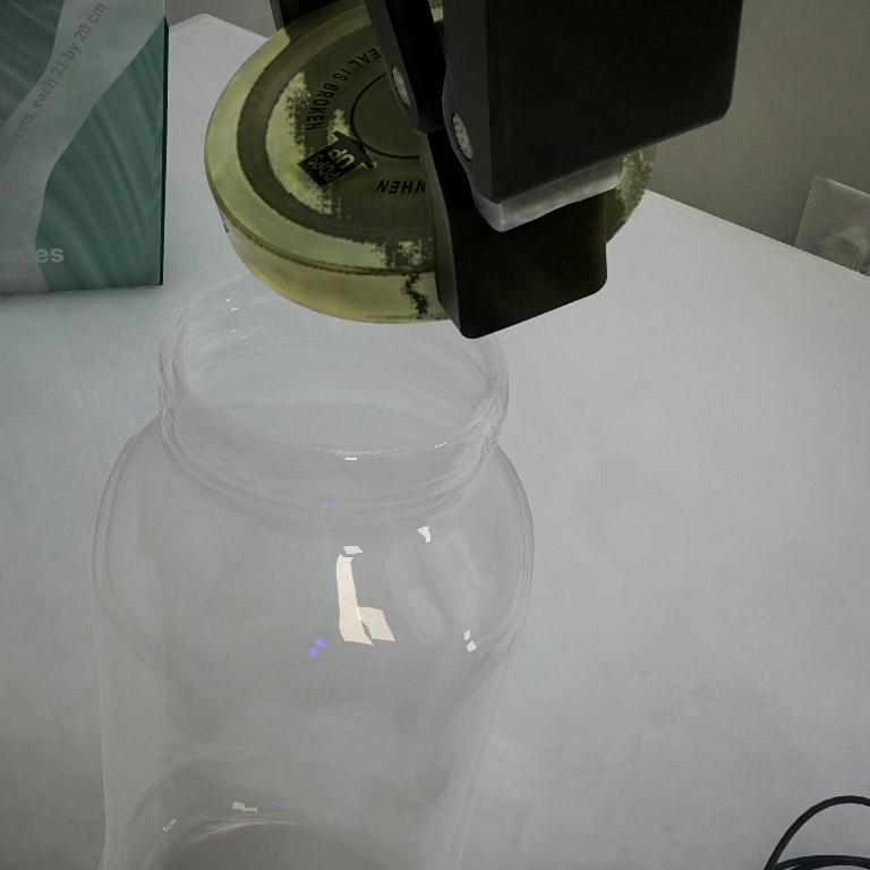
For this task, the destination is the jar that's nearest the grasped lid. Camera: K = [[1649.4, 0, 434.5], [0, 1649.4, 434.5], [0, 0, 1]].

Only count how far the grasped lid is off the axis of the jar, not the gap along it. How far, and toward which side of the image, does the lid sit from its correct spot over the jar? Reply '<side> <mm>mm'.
right 12.2mm
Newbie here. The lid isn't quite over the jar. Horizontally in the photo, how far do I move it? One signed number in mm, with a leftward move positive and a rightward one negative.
+12.2 mm
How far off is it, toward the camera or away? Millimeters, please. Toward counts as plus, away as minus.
+17.1 mm
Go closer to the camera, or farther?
Farther.
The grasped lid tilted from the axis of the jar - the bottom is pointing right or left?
Right
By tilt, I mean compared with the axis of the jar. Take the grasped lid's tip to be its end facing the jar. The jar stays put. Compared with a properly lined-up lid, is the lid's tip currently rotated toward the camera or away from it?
The tip is rotated 15° away from the camera.
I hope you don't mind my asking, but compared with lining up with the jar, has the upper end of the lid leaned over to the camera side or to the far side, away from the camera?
Camera side
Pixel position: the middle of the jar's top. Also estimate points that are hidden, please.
(337, 346)
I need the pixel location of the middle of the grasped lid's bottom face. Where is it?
(436, 161)
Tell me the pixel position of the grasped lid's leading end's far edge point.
(433, 24)
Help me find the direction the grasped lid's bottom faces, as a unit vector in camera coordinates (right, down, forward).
[0.18, 0.62, 0.77]
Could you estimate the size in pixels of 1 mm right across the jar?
5.8
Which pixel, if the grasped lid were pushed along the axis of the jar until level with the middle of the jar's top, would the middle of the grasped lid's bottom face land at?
(402, 412)
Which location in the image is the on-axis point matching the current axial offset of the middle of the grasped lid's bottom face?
(362, 100)
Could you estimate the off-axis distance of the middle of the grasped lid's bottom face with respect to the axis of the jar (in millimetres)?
21.0 mm
